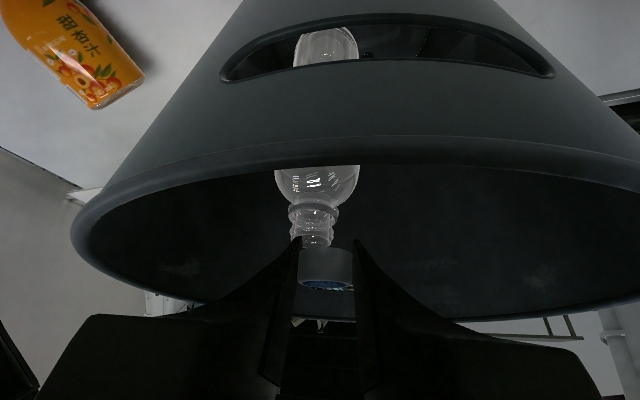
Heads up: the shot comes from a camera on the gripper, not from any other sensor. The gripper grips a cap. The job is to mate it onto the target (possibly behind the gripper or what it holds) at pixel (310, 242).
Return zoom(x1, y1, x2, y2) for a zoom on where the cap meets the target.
zoom(250, 180, 390, 320)
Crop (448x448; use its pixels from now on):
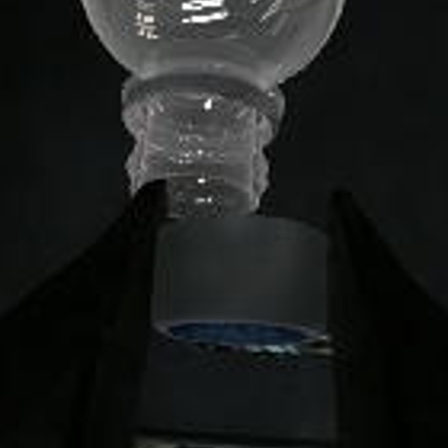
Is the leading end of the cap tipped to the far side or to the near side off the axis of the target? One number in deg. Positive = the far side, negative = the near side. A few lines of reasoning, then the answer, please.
If it were straight, the cap would be seen about 71° from end-on
It's seen about 75° from end-on
Its back end leans 75 - 71 = 4° to the far side, so its leading end points to the near side
Answer: -4
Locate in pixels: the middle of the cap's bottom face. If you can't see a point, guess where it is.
(241, 239)
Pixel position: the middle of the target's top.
(194, 199)
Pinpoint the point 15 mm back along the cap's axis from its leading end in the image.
(238, 325)
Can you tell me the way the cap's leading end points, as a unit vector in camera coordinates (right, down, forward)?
[0.05, -0.89, 0.46]
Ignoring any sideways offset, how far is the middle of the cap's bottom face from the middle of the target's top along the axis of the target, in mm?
8.3 mm
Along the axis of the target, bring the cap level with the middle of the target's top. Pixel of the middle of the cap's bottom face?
(243, 195)
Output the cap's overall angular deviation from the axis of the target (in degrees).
4°
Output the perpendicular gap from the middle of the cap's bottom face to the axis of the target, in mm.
9.7 mm
